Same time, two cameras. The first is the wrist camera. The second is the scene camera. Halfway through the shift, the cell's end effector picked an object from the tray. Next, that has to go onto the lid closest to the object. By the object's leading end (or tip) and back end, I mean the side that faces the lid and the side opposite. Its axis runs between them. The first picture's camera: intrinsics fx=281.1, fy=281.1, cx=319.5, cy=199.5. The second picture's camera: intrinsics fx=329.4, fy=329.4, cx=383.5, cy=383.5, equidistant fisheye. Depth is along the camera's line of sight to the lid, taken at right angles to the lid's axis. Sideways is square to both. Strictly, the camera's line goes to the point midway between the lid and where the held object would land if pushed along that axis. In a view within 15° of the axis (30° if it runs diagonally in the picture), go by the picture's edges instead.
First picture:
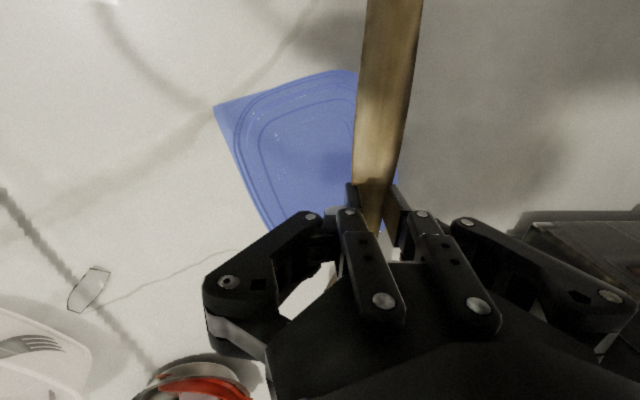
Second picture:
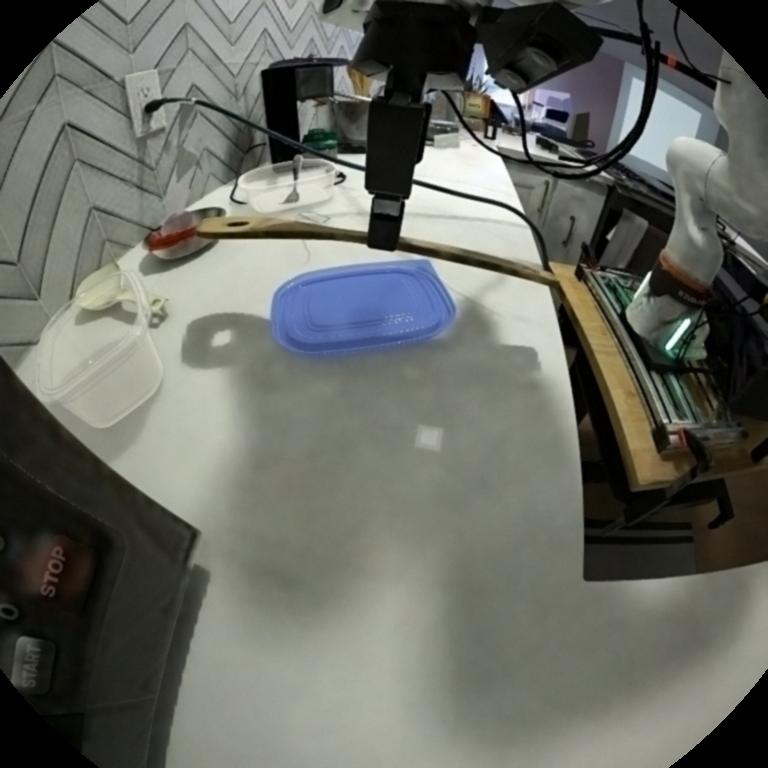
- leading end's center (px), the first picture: (369, 218)
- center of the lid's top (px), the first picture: (325, 180)
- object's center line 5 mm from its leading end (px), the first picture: (371, 222)
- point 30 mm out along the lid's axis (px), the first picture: (334, 200)
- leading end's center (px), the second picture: (362, 243)
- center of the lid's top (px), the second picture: (361, 298)
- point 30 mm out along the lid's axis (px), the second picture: (360, 270)
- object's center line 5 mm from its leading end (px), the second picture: (363, 237)
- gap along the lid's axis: 63 mm
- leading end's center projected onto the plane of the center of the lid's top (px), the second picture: (364, 309)
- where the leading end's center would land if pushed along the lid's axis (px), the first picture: (343, 174)
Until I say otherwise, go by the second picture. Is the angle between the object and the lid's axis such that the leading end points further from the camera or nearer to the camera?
nearer
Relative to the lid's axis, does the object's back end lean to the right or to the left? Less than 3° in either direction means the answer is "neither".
right
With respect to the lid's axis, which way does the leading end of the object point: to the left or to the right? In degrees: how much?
8.5° left
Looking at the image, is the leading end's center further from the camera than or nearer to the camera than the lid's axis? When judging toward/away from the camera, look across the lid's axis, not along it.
nearer
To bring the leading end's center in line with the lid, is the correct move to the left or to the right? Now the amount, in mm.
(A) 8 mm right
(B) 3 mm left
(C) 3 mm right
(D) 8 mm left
B
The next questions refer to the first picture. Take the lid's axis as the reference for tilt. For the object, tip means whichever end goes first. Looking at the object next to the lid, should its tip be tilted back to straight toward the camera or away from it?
Its tip should be tilted back toward the camera.
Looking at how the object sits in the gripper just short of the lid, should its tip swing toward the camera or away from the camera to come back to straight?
Its tip should swing 12.0° toward the camera.
